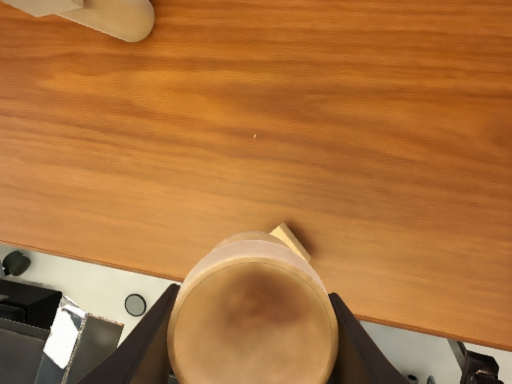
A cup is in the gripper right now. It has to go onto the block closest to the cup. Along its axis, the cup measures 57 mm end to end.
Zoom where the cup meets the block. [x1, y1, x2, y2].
[130, 110, 390, 370]
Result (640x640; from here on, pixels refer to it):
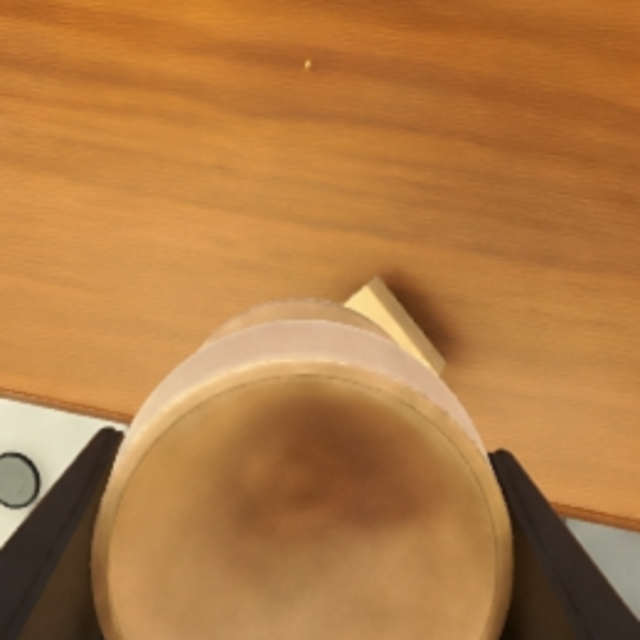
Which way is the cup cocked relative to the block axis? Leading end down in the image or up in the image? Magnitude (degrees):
1° down
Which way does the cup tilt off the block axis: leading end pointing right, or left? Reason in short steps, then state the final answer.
Leading end at (300, 420)
50 mm back along its center line: (302, 544)
If it were straight, that would be at (191, 546)
The difference has a component of 107.2 px right
At about 8.24 px/mm, that's 107.2 / 8.24 = 13.0 mm
Its rear end leans asin(13.0 / 50) = 15° that way, so its leading end points left
Answer: left
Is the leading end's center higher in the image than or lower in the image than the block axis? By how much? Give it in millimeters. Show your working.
Leading end at (300, 420), block at (358, 365)
Gap along the axis ≈ 83.0 mm
Pushed straight on, it lands at (386, 321)
Its miss has a component of 45.4 px up in the image
Scale that way ≈ 3.99 px/mm
Offset = 45.4 / 3.99 = 11.4 mm
Answer: 11.4 mm higher
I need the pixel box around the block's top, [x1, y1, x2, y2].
[278, 283, 441, 445]
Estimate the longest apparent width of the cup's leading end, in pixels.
250
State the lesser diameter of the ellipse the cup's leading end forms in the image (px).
244
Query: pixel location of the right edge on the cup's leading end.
(425, 420)
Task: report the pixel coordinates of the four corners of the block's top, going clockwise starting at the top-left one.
(278, 353), (367, 283), (441, 377), (349, 445)
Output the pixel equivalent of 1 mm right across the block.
4.0
